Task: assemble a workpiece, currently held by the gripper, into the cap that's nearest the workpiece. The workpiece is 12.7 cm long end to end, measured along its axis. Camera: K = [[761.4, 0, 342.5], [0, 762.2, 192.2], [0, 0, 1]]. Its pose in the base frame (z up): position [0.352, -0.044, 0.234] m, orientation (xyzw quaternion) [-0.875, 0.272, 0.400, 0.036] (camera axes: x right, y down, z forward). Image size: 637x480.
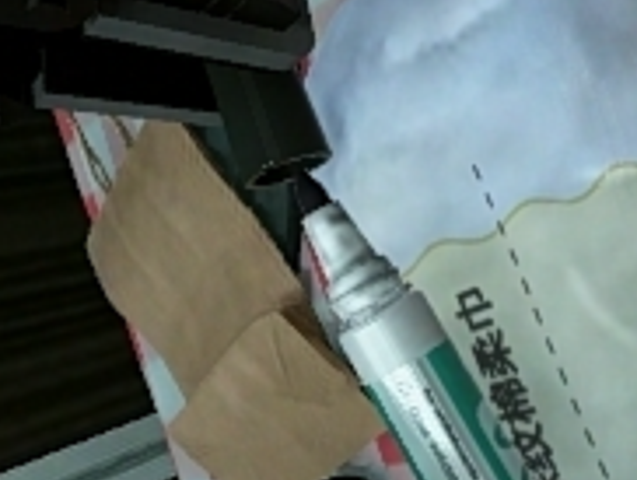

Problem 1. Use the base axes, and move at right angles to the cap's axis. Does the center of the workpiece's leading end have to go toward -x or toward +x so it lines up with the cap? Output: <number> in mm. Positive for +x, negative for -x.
-3

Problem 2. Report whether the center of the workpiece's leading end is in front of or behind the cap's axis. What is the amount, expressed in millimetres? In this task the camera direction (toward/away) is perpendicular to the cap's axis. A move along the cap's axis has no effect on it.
Unclear from this view: probably between 10 mm in front and 2 mm behind. I'd look again from closer, or from another side.

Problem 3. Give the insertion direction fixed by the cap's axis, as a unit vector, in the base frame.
[0.16, 0.99, 0.00]

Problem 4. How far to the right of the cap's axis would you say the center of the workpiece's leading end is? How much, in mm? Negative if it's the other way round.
1

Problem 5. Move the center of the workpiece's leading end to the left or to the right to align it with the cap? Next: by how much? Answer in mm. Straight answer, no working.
left, 1 mm

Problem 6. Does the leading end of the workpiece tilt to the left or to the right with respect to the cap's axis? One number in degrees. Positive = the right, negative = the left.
-9.1

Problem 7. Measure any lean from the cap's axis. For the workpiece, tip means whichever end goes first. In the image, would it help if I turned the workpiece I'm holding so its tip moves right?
Yes

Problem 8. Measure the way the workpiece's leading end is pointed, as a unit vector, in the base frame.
[0.07, 0.99, 0.13]

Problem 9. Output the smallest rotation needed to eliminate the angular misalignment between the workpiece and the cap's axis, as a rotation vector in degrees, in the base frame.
[-7, 1, -5]
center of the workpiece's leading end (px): (298, 172)
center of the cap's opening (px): (288, 171)
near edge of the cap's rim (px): (285, 163)
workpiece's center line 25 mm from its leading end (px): (373, 303)
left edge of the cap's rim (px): (254, 184)
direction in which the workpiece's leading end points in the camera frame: [-0.50, -0.85, 0.14]
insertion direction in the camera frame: [-0.36, -0.92, 0.17]
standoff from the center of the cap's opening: 1 mm
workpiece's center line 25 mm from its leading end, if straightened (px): (351, 313)
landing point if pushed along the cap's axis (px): (295, 164)
